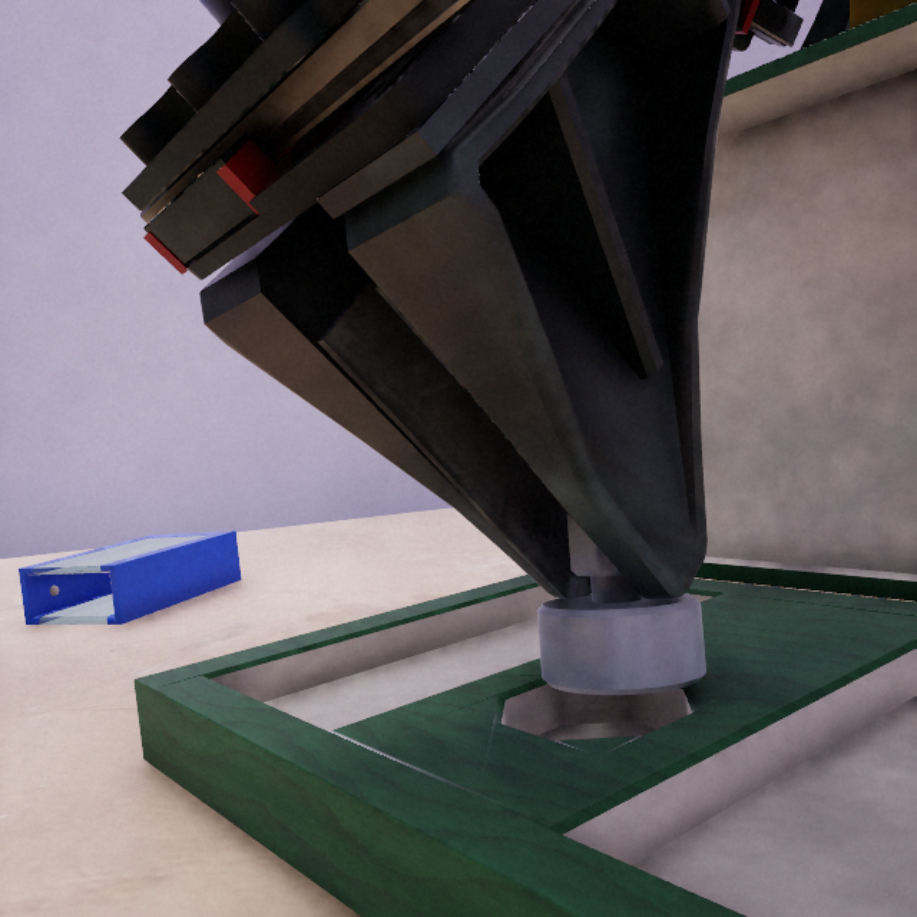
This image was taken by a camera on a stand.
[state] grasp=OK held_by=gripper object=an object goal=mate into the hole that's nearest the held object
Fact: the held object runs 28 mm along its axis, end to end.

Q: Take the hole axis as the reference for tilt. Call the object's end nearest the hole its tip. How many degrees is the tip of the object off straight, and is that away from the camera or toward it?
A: 7°, toward the camera
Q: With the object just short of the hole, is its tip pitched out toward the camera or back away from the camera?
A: Out toward the camera
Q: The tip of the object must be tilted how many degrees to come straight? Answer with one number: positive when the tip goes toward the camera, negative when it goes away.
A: -7°
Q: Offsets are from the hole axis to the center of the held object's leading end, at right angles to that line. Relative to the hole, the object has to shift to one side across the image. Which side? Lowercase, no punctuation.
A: left
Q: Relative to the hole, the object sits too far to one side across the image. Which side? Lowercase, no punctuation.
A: right
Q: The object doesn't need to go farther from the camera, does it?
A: No, it doesn't.
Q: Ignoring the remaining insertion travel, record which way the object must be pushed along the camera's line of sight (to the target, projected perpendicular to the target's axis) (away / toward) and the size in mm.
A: Toward, 3.3 mm
